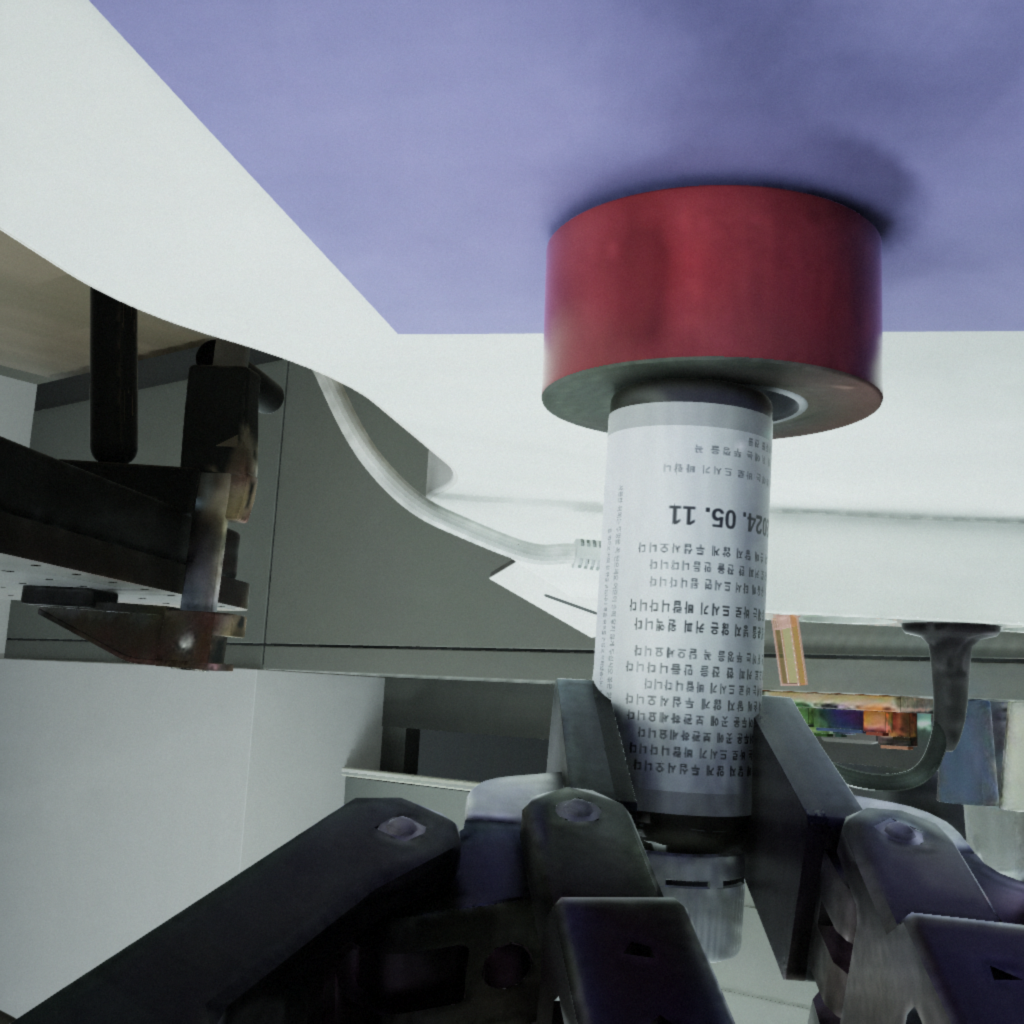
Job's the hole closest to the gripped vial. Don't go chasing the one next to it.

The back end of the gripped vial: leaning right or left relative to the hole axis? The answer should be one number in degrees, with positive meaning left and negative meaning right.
+1
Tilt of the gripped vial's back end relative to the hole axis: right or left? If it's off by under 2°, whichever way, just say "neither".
neither
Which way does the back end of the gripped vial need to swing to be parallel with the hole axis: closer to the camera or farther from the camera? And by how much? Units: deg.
Closer, 1°
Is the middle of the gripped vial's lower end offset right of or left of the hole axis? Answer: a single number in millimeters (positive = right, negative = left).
-2.6
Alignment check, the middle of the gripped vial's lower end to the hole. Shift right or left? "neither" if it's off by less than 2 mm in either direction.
Right
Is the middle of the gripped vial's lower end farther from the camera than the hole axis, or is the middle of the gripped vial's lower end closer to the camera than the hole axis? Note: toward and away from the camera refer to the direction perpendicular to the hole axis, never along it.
Closer
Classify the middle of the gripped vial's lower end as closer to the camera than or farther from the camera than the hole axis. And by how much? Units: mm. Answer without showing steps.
Closer, 9.2 mm
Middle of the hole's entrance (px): (708,407)
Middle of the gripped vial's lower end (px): (691,395)
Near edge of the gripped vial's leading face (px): (691,375)
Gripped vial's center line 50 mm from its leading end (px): (673,739)
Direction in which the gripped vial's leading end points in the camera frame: [0.07, -0.99, 0.13]
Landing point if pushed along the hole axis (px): (691,392)
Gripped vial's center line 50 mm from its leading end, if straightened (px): (681,740)
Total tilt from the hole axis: 1°
